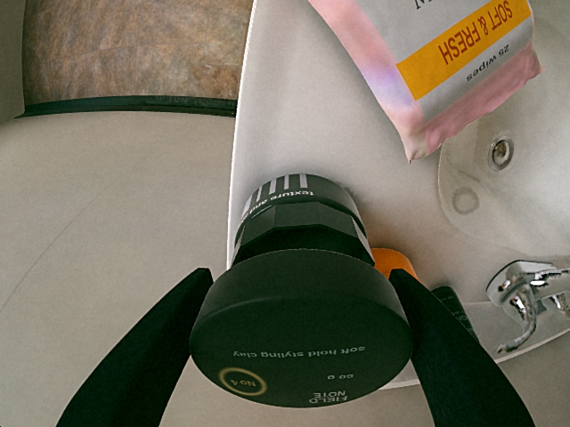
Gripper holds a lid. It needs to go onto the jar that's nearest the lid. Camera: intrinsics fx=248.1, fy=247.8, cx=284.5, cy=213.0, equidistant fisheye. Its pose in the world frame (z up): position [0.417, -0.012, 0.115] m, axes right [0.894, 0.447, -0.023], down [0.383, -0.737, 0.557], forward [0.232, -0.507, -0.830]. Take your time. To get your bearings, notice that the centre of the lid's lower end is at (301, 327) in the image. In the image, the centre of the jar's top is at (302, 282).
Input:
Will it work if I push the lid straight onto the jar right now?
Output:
Not yet. Swing the lid's back end 8 degrees further from the camera, pivoting on its leading end. Shift the lid 0.9 mm to the right and 3.2 mm further from the camera. Then slide it straight on.

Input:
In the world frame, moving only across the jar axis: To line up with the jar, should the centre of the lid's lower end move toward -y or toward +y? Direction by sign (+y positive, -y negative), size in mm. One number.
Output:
-2.4

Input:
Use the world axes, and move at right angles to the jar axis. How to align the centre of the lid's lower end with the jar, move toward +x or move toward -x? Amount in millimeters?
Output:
+x, 2.4 mm

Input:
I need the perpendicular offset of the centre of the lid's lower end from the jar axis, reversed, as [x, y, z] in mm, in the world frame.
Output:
[2.4, -2.4, 0.0]

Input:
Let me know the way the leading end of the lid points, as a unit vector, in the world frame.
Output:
[0.09, -0.12, -0.99]

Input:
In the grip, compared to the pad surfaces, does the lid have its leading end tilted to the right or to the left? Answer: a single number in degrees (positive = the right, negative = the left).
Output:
0

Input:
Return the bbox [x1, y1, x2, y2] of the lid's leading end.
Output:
[204, 246, 398, 372]

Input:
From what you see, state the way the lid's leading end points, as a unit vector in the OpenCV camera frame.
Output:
[0.05, -0.43, 0.90]

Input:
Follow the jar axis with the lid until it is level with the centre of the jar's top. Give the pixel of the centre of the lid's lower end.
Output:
(300, 278)

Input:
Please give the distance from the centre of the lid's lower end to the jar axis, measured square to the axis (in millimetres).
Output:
3.3 mm
